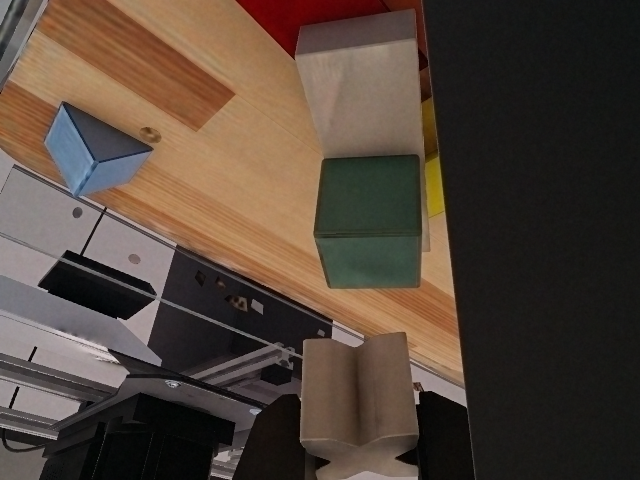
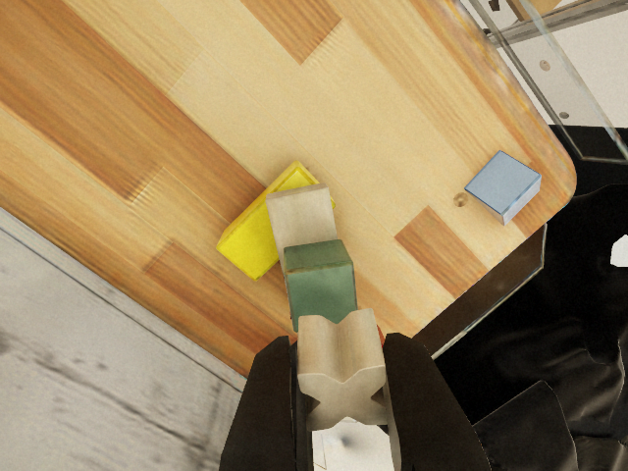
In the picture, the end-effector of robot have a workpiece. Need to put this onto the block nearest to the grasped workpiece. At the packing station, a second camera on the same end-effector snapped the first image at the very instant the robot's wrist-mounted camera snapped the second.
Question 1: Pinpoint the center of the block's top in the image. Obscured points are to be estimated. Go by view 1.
[370, 264]
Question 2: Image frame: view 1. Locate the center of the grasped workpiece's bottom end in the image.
[358, 361]
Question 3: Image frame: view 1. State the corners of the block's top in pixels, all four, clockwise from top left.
[311, 235], [422, 232], [421, 290], [327, 290]
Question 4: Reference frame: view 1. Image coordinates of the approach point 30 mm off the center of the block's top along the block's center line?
[367, 365]
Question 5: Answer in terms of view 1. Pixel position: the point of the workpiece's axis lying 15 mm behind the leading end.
[361, 418]
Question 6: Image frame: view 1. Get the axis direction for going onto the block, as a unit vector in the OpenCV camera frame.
[0.08, -0.82, 0.57]
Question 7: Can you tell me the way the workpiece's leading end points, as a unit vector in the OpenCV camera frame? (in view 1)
[0.01, -0.72, 0.69]
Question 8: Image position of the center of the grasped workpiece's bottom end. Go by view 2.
[338, 339]
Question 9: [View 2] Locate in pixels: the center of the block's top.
[323, 298]
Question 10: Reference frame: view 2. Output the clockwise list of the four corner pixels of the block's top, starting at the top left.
[283, 271], [354, 261], [360, 324], [293, 334]
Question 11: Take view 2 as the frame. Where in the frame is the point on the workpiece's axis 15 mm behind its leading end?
[342, 374]
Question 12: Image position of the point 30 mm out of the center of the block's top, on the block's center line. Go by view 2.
[332, 341]
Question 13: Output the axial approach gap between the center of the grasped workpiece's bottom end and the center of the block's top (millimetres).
29
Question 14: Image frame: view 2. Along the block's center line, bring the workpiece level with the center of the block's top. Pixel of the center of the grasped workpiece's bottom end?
[328, 298]
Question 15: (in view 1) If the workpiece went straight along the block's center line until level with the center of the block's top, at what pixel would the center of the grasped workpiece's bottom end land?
[362, 264]
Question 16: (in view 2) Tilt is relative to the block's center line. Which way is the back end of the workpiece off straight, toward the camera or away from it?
Away from the camera, by 7.7°.
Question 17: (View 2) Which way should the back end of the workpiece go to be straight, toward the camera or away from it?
Toward the camera, by 7.7°.
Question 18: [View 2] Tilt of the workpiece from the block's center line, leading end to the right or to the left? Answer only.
right
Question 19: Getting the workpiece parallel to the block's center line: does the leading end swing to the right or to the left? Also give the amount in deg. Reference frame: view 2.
6.0° left
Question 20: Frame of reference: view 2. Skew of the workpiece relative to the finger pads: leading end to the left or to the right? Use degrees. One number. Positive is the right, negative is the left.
-0.2
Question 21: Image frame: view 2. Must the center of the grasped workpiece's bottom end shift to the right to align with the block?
no
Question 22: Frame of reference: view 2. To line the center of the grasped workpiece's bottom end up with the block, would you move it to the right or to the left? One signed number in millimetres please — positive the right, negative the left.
-2
